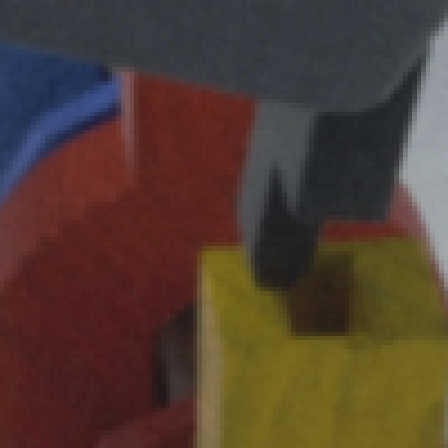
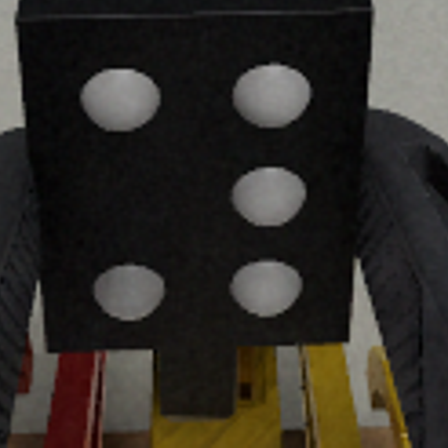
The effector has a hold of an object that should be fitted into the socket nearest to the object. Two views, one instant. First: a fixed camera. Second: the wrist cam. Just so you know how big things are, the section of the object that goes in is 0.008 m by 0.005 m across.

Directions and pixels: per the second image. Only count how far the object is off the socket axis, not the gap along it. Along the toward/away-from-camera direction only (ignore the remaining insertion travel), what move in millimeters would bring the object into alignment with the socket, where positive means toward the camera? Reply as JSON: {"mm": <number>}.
{"mm": -4.2}
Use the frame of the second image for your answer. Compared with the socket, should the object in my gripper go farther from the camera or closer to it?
It should go farther from the camera.
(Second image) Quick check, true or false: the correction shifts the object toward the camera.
False
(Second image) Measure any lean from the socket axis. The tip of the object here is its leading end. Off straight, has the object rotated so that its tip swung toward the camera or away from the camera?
Toward the camera
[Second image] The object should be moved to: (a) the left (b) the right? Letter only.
b
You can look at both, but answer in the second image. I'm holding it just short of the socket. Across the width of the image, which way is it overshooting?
To the left.
